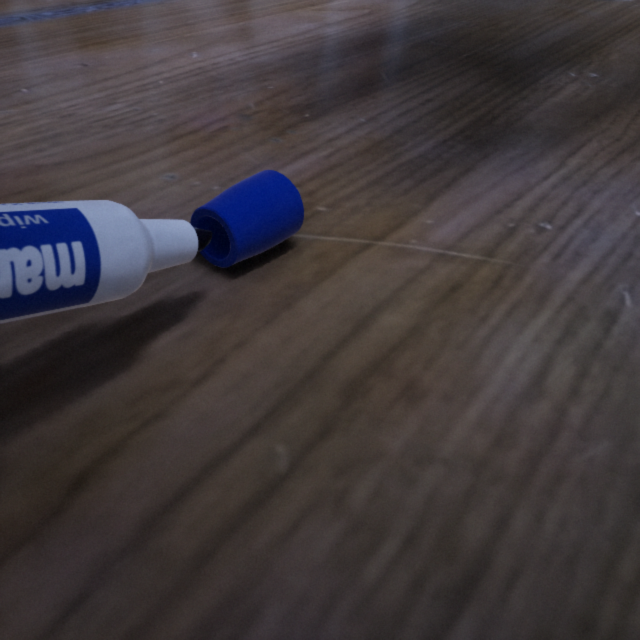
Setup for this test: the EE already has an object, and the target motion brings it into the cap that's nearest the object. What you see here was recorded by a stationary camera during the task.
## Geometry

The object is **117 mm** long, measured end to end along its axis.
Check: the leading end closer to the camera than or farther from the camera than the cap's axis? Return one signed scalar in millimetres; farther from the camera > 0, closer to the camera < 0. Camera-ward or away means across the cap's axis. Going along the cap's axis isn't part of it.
-8

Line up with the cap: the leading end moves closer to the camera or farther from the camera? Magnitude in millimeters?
farther, 8 mm

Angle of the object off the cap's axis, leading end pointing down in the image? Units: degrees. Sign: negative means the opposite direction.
14

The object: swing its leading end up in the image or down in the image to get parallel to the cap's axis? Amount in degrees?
up, 14 degrees

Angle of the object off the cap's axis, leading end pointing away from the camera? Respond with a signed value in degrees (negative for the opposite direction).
11

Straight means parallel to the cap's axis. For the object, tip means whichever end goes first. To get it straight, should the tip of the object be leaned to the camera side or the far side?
Lean it 11° to the camera side.

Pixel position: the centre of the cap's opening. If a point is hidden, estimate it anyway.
(212, 238)

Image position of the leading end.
(210, 240)

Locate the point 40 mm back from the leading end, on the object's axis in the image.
(43, 261)

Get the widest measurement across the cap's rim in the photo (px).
46 px

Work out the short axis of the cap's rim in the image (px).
28 px

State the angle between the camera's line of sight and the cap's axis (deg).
53 degrees

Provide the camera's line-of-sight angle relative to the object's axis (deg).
43 degrees

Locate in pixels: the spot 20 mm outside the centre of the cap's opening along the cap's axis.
(146, 273)

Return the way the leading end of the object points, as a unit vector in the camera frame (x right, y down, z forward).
[0.55, -0.19, 0.81]

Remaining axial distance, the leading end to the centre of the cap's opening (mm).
7 mm

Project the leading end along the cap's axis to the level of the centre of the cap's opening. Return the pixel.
(232, 228)

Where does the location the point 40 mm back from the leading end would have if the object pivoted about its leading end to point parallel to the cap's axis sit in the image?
(49, 326)
